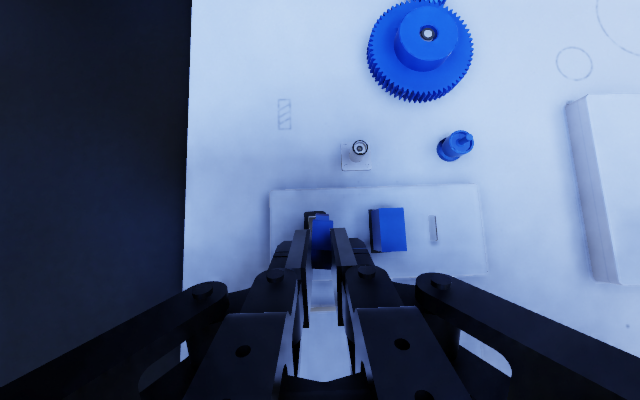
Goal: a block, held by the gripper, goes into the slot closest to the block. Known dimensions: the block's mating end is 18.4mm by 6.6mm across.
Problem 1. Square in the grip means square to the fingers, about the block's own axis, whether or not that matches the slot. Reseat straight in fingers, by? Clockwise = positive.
-6°
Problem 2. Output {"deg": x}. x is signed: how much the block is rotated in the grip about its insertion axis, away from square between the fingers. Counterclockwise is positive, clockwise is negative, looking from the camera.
{"deg": -6}
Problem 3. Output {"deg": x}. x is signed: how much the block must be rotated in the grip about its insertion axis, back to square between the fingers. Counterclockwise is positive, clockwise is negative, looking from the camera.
{"deg": 6}
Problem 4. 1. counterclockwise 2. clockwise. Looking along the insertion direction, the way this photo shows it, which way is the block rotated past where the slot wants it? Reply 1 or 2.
2
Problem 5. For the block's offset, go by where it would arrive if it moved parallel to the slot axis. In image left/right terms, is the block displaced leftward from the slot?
No
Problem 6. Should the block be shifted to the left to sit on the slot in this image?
Yes
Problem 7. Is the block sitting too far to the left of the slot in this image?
No
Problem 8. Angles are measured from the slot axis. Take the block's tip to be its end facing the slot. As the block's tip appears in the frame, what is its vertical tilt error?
Tip tilted up
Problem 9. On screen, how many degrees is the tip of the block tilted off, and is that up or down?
29°, up
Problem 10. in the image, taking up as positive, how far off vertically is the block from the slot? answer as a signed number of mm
+2.0 mm
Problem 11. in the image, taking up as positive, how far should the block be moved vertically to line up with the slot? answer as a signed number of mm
-2.0 mm
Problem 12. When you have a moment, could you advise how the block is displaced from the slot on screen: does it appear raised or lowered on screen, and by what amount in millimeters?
Raised, 2.0 mm
